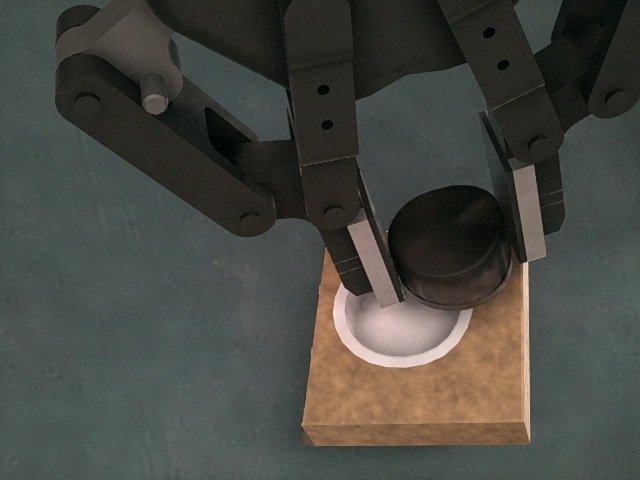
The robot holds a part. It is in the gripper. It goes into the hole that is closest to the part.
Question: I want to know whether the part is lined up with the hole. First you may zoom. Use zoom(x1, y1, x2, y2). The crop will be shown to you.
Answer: zoom(250, 80, 630, 460)
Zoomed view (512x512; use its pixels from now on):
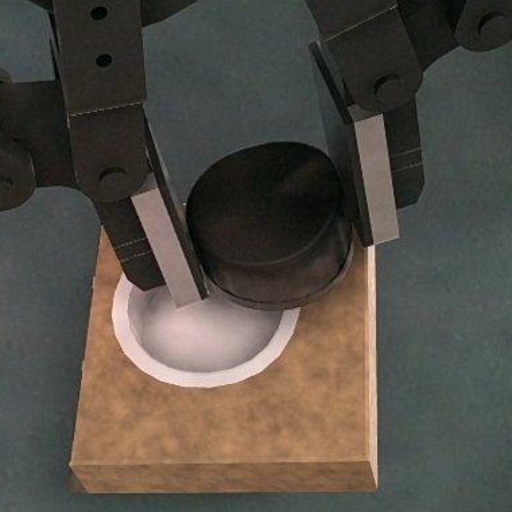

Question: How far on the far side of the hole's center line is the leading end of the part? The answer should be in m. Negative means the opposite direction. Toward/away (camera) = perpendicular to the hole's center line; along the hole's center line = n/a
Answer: +0.0038

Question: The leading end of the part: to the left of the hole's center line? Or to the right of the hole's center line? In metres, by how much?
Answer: right, 0.0171 m

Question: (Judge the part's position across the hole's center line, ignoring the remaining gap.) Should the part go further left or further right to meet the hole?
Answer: left

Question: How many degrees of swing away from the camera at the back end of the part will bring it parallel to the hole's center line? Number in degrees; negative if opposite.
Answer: +1

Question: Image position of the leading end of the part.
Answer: (278, 245)

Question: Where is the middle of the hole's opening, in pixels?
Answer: (206, 301)

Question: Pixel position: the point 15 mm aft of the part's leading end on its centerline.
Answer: (265, 203)

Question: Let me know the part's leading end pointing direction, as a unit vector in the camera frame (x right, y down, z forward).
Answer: [0.27, 0.55, 0.79]

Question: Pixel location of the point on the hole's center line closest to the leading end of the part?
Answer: (201, 288)

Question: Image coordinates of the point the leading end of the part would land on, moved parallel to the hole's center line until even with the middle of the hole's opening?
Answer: (282, 258)

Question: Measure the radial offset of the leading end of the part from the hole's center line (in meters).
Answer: 0.0175 m
